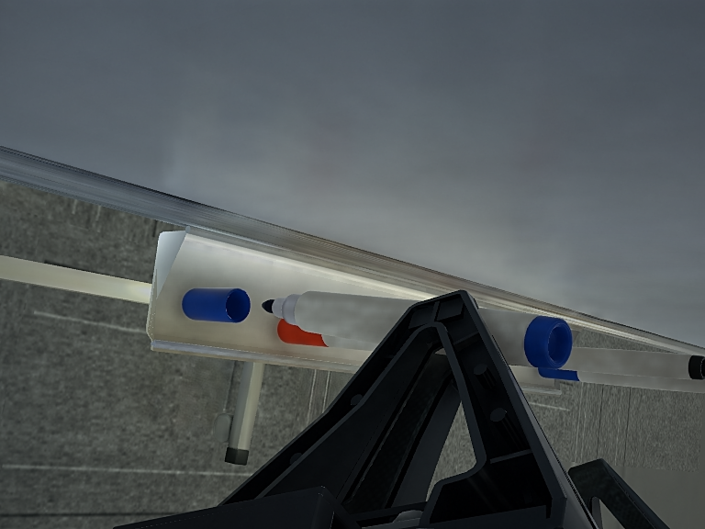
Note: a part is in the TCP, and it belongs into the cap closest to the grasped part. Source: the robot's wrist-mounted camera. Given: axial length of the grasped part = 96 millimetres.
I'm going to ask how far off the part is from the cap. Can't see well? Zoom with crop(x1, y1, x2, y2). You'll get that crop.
crop(170, 190, 390, 410)
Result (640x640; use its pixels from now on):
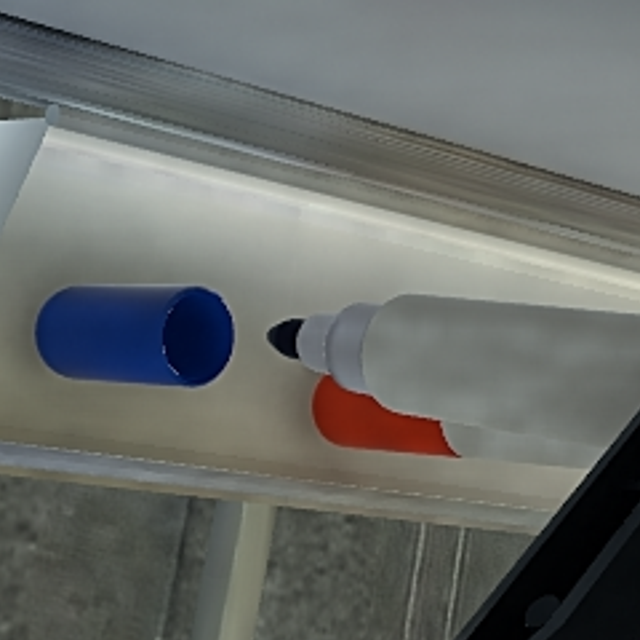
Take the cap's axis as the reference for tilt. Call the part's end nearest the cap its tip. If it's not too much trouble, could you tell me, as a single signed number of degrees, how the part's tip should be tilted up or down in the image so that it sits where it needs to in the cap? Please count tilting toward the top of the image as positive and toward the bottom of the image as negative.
-2°
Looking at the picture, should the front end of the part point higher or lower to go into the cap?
lower
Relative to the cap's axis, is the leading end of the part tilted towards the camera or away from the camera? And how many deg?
5° away
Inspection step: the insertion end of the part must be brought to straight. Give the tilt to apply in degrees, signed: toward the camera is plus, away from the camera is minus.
5°
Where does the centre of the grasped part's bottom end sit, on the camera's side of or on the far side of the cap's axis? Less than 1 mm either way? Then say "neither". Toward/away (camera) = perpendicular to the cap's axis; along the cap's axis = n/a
camera's side
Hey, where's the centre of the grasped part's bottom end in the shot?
[272, 335]
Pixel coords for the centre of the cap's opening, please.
[197, 336]
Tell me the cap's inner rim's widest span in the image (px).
84
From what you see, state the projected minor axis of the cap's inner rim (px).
64
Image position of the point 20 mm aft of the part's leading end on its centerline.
[404, 353]
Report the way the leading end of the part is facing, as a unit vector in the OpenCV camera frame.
[-0.68, -0.04, 0.74]
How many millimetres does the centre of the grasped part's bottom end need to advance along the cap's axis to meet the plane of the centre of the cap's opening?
23 mm
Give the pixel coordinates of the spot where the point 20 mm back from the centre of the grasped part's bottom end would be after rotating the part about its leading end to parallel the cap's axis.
[420, 346]
